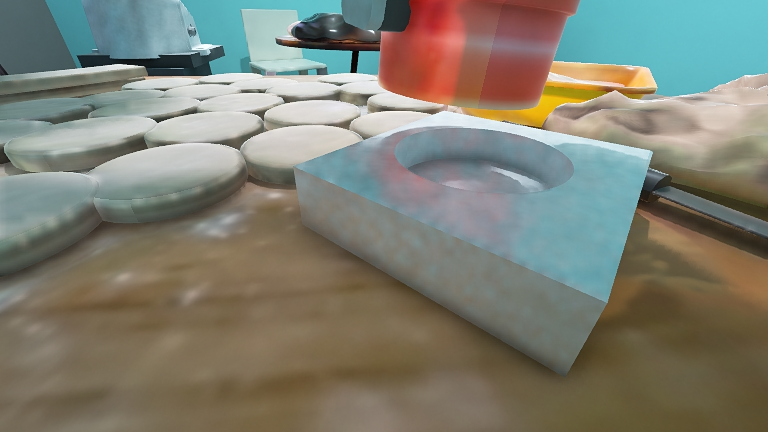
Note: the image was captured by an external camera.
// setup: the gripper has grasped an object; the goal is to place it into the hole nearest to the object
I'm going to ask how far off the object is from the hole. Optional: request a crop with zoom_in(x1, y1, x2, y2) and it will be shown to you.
zoom_in(260, 0, 610, 350)
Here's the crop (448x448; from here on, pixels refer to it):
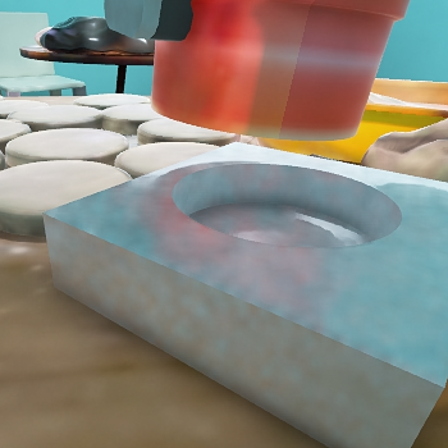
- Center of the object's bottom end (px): [250, 115]
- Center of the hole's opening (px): [280, 196]
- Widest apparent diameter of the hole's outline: 231 px
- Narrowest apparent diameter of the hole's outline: 81 px
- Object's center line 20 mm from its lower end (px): [264, 45]
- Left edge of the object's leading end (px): [154, 102]
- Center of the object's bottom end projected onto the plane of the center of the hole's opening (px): [242, 178]
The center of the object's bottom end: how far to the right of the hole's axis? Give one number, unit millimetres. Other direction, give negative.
-13
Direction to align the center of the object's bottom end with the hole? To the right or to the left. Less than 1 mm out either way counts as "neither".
Right
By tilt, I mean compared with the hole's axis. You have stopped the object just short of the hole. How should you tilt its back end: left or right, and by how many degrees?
Left, 4°
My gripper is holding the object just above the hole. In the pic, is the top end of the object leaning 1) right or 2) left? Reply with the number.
1
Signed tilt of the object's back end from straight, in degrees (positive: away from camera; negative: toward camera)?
+2°
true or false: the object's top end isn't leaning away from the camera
false
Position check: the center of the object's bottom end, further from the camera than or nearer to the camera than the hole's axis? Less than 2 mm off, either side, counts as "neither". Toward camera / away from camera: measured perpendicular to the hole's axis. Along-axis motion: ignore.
Further
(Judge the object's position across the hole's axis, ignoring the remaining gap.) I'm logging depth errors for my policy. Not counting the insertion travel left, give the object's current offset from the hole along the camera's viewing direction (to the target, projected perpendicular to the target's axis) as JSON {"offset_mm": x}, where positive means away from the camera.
{"offset_mm": 14}
